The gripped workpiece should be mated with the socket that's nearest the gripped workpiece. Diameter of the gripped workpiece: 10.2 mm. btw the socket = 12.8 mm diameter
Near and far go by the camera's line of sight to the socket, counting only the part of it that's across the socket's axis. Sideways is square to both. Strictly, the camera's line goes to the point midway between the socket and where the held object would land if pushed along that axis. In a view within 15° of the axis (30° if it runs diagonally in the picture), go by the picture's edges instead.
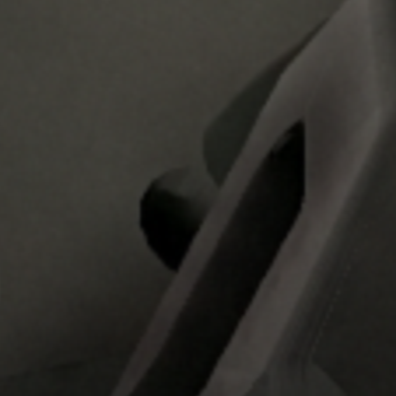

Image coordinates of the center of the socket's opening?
[204, 224]
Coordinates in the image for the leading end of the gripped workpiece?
[238, 166]
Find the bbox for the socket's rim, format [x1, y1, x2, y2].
[139, 167, 268, 284]
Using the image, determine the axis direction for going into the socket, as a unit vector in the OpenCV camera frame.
[-0.34, 0.64, 0.69]
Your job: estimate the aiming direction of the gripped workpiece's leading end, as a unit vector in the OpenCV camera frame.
[-0.48, 0.49, 0.73]
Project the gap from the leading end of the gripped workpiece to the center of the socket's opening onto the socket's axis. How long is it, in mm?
12.0 mm
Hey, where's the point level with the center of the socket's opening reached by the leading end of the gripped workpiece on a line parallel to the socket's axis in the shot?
[194, 236]
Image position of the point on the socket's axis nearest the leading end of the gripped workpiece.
[249, 154]
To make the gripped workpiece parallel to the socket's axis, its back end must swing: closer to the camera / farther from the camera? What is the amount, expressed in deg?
Farther, 3°
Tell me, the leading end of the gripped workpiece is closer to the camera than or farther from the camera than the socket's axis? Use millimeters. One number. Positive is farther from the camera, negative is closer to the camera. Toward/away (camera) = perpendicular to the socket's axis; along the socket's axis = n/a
-1.9
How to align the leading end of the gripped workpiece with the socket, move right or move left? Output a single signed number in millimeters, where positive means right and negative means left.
0.2
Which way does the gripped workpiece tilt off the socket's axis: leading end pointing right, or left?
Left
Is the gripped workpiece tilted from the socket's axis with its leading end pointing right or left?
Left
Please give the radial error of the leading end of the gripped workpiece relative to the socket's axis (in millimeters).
1.9 mm
